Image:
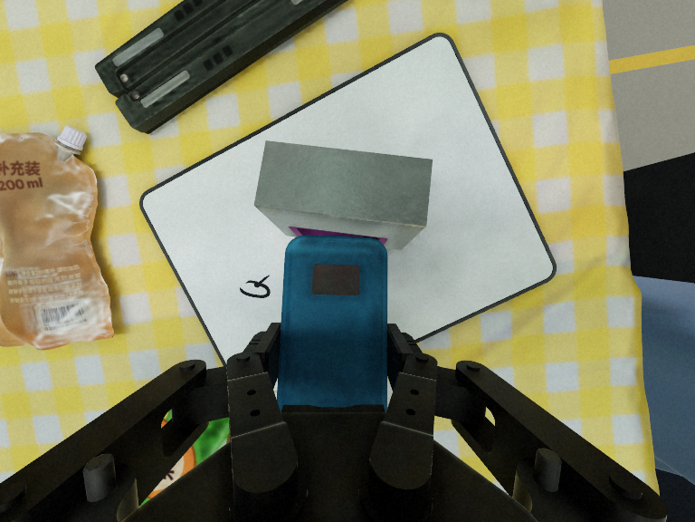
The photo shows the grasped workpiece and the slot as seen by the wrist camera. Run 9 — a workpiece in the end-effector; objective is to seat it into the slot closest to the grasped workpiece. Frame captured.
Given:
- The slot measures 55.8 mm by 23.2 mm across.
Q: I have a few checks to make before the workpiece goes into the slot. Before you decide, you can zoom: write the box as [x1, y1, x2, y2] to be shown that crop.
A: [190, 140, 490, 440]
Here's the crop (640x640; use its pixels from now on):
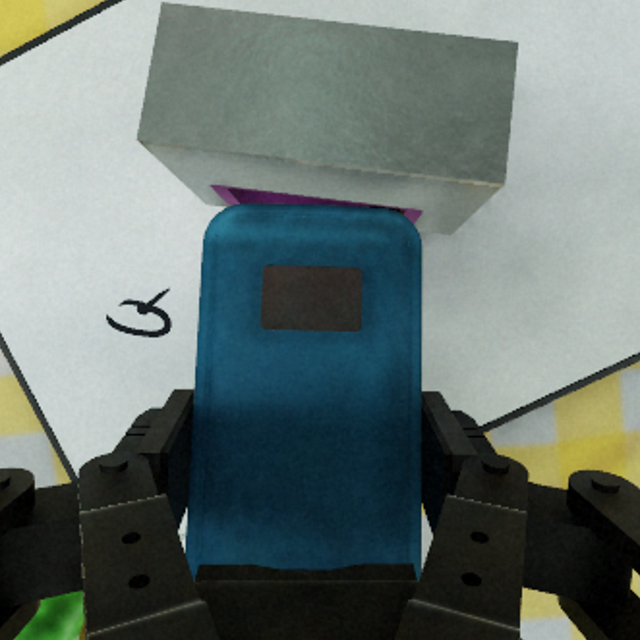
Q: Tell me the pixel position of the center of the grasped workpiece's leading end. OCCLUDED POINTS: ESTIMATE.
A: (314, 212)
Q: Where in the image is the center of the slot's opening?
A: (317, 207)
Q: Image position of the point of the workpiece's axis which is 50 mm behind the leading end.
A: (308, 402)
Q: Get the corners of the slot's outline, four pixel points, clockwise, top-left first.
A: (226, 187), (405, 209), (399, 224), (240, 204)
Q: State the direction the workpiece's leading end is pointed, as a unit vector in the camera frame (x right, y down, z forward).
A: [0.02, -0.99, 0.14]
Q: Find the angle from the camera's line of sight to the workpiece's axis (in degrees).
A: 78 deg
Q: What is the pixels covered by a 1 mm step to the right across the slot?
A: 3.1
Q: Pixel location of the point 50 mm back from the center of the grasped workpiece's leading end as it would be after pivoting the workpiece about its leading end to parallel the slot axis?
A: (288, 400)
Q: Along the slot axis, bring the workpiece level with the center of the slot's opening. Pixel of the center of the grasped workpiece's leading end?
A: (318, 181)
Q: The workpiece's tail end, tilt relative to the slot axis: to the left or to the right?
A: Right
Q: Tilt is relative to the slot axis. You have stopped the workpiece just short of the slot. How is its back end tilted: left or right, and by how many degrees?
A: Right, 6°
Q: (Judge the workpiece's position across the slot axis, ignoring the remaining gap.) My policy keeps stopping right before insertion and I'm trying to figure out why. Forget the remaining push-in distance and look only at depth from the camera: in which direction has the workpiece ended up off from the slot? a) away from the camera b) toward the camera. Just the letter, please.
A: b
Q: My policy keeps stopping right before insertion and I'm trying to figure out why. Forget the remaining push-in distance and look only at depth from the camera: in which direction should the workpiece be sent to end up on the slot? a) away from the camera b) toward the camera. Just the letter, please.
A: a
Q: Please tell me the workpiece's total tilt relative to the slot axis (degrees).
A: 6 deg
